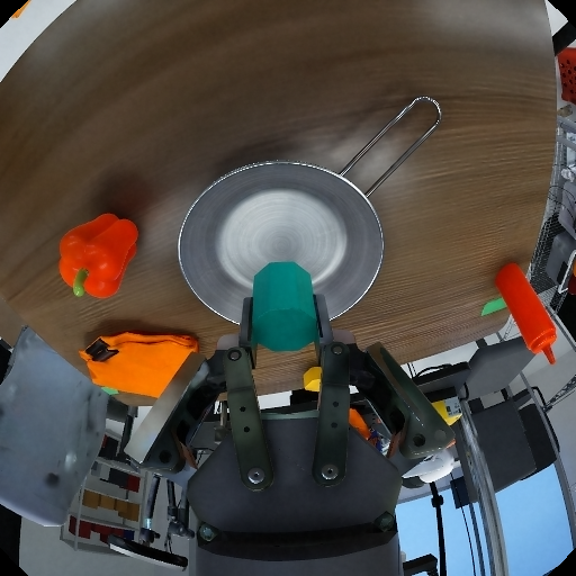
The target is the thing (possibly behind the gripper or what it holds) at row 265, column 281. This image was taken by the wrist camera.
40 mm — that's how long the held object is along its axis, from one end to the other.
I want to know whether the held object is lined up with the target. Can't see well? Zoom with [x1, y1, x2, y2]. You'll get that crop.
[150, 70, 470, 390]
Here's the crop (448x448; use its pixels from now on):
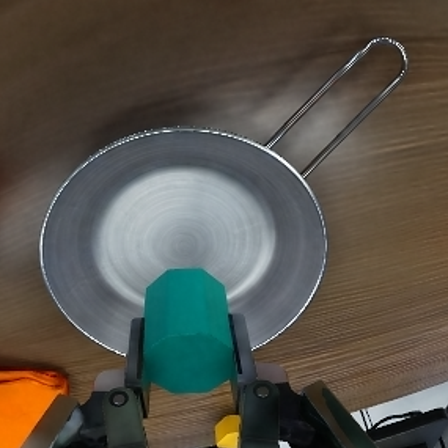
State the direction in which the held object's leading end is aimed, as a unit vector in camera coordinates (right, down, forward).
[-0.04, -0.67, 0.75]
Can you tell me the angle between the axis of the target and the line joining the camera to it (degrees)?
37°
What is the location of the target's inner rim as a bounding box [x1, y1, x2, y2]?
[44, 133, 322, 363]
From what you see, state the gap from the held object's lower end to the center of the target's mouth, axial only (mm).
5 mm
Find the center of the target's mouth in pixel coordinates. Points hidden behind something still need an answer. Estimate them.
(184, 273)
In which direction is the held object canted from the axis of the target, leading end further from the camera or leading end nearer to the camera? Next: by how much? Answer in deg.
0°
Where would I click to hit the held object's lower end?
(185, 300)
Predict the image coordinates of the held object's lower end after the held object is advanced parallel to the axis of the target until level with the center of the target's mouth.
(185, 293)
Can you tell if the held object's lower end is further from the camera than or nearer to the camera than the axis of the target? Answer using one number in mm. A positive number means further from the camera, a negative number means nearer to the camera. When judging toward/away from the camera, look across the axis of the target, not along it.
12
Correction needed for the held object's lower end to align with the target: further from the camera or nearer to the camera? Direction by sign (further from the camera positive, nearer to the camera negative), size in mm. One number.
-12
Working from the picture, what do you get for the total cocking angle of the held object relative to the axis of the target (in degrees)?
0°
